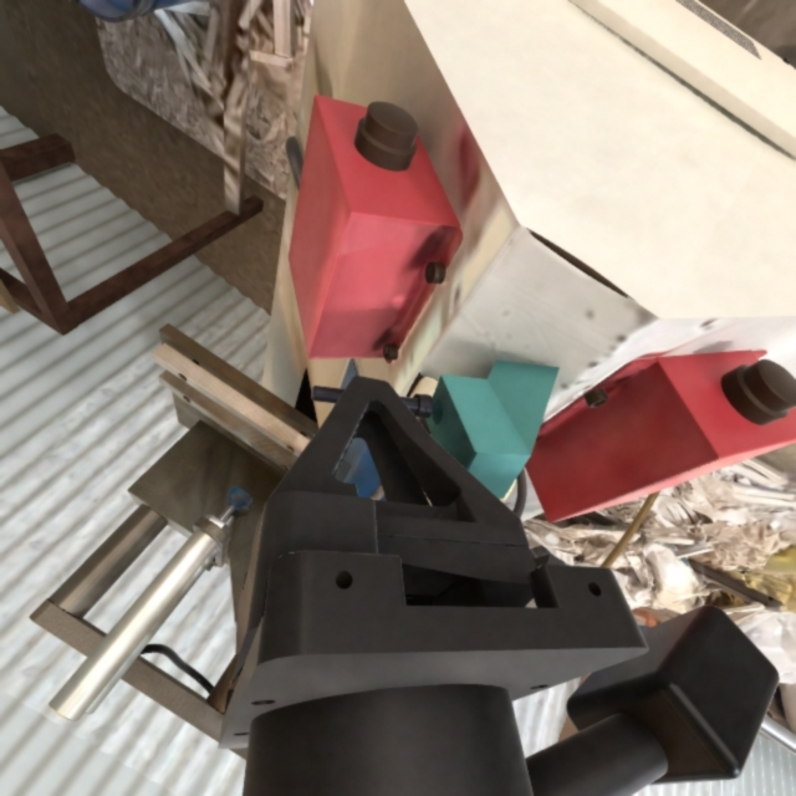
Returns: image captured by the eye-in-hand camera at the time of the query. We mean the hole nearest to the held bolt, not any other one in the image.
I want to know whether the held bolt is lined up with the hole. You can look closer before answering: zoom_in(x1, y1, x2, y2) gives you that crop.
zoom_in(340, 340, 470, 470)
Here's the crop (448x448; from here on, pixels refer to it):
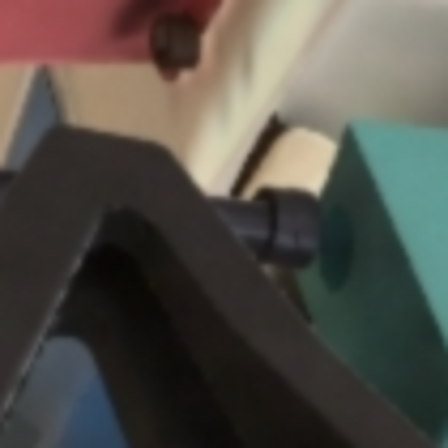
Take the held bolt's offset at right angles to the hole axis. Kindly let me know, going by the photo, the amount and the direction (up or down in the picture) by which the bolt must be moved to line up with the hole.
Down, 2 mm
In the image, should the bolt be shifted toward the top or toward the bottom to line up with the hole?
Toward the bottom
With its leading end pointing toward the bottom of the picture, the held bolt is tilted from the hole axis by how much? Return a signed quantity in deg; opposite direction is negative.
2
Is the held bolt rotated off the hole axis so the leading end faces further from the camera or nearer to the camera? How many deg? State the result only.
4° further
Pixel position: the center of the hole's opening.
(335, 249)
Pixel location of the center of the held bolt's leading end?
(305, 230)
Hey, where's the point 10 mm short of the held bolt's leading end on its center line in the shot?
(229, 221)
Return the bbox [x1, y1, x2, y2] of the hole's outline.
[318, 205, 353, 293]
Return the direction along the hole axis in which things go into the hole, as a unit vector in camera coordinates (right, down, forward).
[0.95, 0.09, 0.30]
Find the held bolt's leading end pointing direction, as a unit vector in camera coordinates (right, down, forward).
[0.93, 0.12, 0.36]
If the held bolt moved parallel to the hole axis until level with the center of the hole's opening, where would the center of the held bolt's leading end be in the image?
(334, 233)
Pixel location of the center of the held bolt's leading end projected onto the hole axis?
(307, 247)
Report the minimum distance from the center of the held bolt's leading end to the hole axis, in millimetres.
2
